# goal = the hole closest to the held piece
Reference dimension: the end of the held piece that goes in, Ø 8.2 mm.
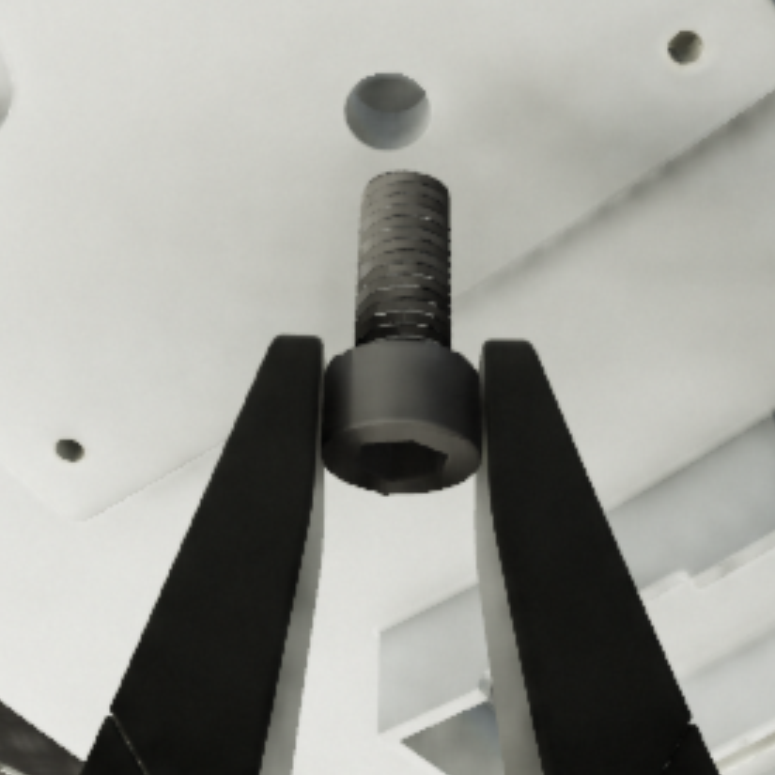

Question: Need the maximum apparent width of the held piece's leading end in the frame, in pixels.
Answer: 89

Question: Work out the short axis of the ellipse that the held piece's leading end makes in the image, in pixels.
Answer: 56

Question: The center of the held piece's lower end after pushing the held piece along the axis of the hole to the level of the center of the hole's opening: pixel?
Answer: [408, 115]

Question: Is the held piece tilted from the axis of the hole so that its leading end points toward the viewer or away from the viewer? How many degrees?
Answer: 22° toward

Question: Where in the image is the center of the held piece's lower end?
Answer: [405, 194]

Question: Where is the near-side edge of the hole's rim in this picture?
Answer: [390, 73]

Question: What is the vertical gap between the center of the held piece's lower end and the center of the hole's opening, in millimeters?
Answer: 17

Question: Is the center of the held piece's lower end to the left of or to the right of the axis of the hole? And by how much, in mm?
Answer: 2 mm right

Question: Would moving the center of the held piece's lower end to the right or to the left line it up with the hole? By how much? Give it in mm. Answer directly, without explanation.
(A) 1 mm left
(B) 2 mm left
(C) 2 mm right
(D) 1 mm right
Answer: B

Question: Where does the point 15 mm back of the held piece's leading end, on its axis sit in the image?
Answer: [403, 329]

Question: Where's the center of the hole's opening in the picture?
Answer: [388, 112]
